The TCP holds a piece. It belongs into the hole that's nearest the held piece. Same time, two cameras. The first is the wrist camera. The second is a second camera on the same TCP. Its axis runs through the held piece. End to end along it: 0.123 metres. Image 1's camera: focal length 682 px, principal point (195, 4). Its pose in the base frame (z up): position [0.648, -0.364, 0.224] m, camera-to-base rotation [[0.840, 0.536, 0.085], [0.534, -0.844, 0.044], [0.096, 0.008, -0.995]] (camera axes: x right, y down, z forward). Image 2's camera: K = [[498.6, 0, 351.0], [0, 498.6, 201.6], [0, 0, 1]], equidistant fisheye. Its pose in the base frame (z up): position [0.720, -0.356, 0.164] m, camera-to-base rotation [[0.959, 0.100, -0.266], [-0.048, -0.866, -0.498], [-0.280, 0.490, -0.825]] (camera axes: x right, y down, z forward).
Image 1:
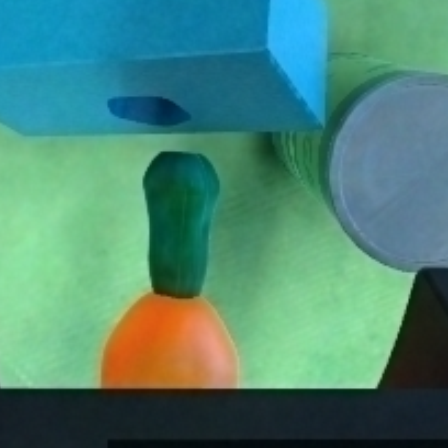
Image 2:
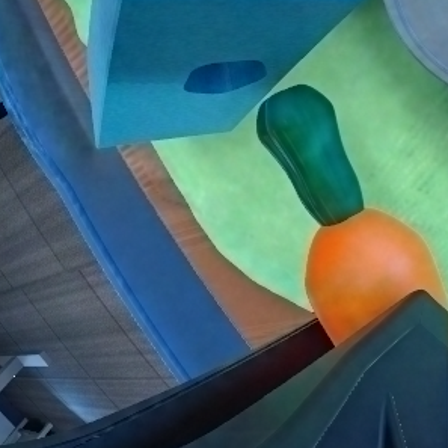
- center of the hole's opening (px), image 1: (149, 111)
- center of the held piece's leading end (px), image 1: (182, 151)
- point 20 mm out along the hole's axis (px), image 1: (134, 203)
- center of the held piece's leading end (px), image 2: (281, 91)
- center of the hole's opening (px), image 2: (224, 77)
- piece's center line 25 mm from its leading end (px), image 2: (330, 196)
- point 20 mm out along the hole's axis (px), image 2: (241, 166)
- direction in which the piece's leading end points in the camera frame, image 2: [-0.42, -0.90, -0.12]
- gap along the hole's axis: 6 mm
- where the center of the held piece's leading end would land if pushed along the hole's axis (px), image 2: (276, 67)
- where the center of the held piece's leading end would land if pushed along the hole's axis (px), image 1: (185, 127)
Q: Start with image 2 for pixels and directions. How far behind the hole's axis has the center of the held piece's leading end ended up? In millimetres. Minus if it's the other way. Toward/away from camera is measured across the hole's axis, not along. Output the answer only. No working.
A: 1
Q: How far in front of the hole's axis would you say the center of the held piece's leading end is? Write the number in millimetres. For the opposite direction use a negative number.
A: -1
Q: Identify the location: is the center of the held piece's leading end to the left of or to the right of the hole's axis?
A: right
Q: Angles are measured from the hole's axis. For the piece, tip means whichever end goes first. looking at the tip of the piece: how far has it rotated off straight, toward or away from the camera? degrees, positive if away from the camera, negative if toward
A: -9.0°
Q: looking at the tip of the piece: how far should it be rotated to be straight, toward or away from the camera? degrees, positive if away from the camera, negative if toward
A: +9.0°
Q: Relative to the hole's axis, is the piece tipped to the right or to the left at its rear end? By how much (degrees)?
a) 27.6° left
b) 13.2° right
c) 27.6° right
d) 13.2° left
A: b
